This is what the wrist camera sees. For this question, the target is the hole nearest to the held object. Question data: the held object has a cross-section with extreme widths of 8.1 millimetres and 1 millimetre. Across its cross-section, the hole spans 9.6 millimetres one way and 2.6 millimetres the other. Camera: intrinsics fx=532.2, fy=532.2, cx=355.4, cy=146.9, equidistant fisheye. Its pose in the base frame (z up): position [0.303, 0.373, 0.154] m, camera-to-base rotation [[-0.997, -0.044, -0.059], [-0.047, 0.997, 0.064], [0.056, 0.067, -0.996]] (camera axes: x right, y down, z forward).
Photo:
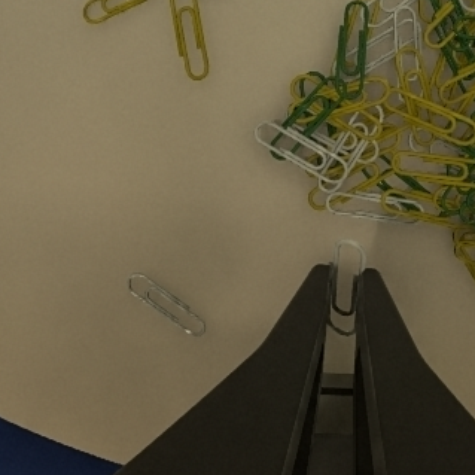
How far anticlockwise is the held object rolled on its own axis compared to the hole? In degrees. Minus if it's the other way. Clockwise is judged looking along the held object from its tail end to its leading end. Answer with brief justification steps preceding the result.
Across its leading end, its midline runs from (329, 329) to (352, 338)
Matched to the hole, that would run from (328, 333) to (353, 334)
So it's rolled about 25° clockwise
Answer: -25

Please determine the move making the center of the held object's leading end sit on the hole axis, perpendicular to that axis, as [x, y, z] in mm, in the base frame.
[0.9, 1.1, 3.5]

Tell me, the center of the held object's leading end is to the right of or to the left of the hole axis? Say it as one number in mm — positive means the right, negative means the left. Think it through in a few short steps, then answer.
Leading end at (340, 333), hole at (333, 391)
Gap along the axis ≈ 15.8 mm
Pushed straight in, it lands at (337, 380)
Its miss has a component of 2.7 px to the right
Scale that way ≈ 4.13 px/mm
Offset = 2.7 / 4.13 = 0.7 mm
Answer: 0.7

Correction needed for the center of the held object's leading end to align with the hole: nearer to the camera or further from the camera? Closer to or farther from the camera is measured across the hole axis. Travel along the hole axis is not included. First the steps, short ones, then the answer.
Leading end at (340, 333), hole at (333, 391)
Gap along the axis ≈ 15.8 mm
Pushed straight in, it lands at (337, 380)
Its miss has a component of 10.8 px further from the camera
Scale that way ≈ 2.92 px/mm
Offset = 10.8 / 2.92 = 3.7 mm
Answer: Nearer

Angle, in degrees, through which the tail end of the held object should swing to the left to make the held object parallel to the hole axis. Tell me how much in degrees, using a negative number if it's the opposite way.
0

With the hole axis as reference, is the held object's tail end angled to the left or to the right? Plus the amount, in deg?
0°

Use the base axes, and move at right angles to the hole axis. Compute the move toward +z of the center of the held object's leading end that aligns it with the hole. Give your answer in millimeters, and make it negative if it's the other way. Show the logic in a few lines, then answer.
Move to the right ≈ -0.7 mm, along [-1.00, 0.03, 0.06]
Move further from the camera ≈ -3.7 mm, along [-0.06, -0.30, -0.95]
z: -0.7 × 0.06 + -3.7 × -0.95 = 3.5 mm
Answer: 3.5

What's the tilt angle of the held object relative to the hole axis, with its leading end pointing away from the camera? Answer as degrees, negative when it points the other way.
10

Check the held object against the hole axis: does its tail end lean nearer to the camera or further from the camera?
Nearer

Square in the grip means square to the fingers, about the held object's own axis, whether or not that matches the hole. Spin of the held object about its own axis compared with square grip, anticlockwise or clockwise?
Clockwise

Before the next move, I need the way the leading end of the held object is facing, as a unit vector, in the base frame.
[0.00, 0.89, -0.46]

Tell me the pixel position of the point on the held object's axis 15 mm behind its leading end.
(344, 289)

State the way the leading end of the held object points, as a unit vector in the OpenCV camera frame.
[-0.07, 0.85, 0.52]

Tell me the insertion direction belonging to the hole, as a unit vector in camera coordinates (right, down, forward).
[-0.07, 0.93, 0.36]

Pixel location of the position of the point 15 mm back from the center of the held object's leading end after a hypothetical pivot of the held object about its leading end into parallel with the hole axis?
(344, 281)
